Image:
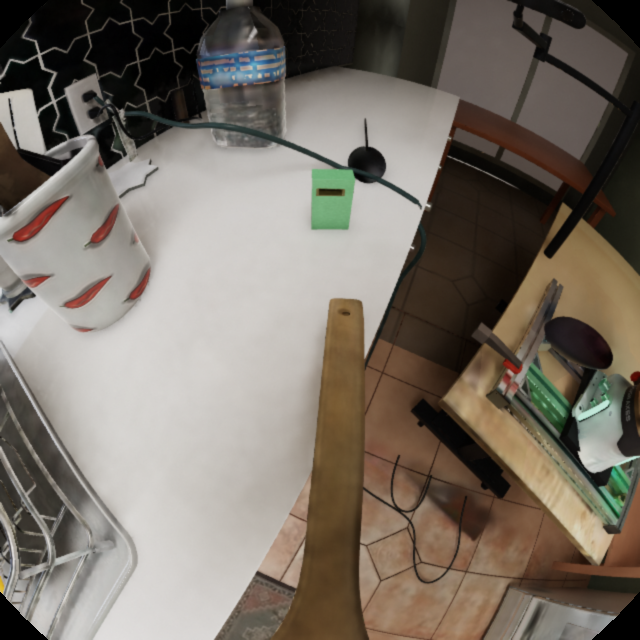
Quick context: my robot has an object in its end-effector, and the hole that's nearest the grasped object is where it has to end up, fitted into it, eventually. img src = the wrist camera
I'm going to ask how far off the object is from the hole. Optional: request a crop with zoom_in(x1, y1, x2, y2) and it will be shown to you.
zoom_in(160, 160, 430, 430)
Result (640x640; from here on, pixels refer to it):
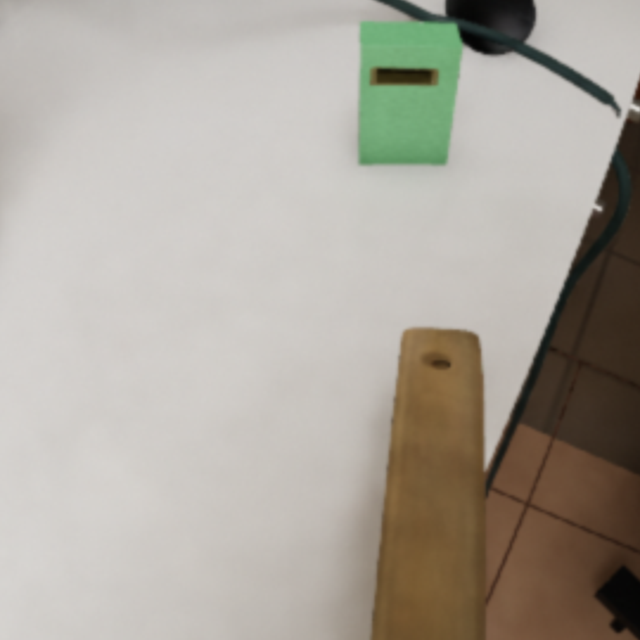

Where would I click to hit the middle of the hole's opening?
(404, 76)

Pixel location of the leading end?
(440, 336)

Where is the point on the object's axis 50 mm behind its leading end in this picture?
(437, 430)

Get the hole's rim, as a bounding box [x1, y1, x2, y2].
[376, 68, 433, 84]

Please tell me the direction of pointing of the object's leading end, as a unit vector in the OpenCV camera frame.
[0.09, -0.55, 0.83]

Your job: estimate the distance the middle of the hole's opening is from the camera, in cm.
33.5 cm

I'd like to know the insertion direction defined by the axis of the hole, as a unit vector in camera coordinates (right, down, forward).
[-0.05, -0.85, 0.52]

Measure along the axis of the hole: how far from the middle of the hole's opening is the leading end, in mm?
153.4 mm

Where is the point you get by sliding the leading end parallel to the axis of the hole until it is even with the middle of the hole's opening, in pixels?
(405, 70)

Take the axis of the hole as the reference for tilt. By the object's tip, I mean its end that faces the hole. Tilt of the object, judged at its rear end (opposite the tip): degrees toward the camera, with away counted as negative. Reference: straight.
27°

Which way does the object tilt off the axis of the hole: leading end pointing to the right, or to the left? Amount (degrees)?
Right, 4°

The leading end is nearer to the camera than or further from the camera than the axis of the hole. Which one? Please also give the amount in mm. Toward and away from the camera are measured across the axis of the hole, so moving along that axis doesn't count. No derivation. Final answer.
Nearer, 3.5 mm
